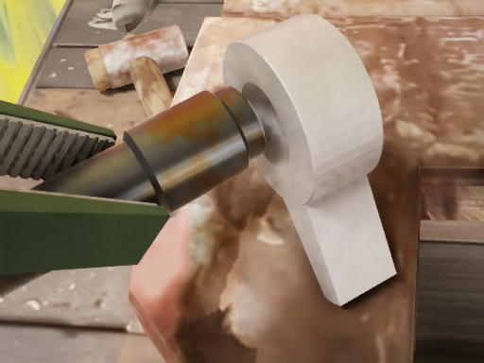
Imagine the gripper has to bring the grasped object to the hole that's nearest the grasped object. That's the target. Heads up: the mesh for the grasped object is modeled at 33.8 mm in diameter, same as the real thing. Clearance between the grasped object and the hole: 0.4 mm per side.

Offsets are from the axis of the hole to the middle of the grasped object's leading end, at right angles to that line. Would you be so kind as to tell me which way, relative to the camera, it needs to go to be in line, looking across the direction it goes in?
Toward the camera
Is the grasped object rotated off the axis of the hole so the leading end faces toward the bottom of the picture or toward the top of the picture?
up
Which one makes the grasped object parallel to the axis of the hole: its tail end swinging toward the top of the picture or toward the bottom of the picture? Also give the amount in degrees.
up, 4°
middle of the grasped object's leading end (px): (248, 118)
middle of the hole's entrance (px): (264, 126)
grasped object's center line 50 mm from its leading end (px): (131, 180)
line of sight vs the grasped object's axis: 71°
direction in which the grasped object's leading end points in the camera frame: [0.84, -0.48, 0.26]
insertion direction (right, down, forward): [0.87, -0.41, 0.27]
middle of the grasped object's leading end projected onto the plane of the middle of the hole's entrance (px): (253, 115)
